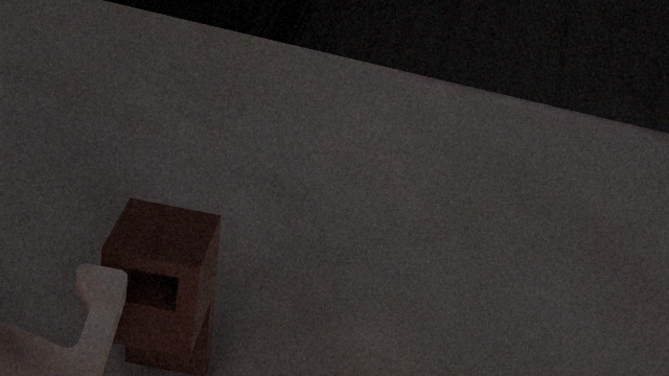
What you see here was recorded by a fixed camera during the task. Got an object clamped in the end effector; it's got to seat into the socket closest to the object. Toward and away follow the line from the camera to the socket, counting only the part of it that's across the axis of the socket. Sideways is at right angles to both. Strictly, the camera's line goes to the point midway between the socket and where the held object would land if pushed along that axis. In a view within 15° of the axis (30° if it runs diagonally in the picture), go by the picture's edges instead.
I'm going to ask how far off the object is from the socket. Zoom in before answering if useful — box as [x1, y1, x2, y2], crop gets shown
[0, 116, 260, 376]
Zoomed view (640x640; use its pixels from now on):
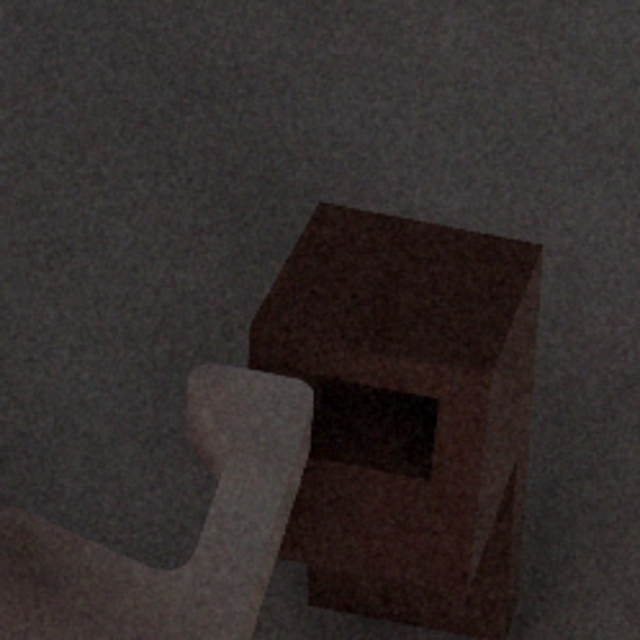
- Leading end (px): x=255, y=397
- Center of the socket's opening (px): x=365, y=426
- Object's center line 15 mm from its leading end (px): x=217, y=509
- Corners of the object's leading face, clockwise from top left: x=197, y=358, x=316, y=382, x=312, y=434, x=195, y=411
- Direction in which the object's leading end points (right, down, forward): [0.09, -0.69, 0.72]
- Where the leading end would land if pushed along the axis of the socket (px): x=280, y=350
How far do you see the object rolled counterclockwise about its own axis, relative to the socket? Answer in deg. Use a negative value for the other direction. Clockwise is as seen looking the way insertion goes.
-3
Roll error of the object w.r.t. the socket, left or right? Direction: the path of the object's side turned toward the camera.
Right
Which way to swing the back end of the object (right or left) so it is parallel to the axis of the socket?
Left
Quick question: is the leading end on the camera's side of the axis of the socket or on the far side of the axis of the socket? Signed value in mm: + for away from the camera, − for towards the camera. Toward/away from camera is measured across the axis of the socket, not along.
-5
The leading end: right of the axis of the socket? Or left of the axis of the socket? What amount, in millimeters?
12 mm left
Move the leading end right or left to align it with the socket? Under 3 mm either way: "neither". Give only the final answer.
Right
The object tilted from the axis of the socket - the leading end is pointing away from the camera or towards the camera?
Towards
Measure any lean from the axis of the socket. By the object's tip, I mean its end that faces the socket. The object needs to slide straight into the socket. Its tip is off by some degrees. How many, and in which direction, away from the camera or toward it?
13 degrees, toward the camera.
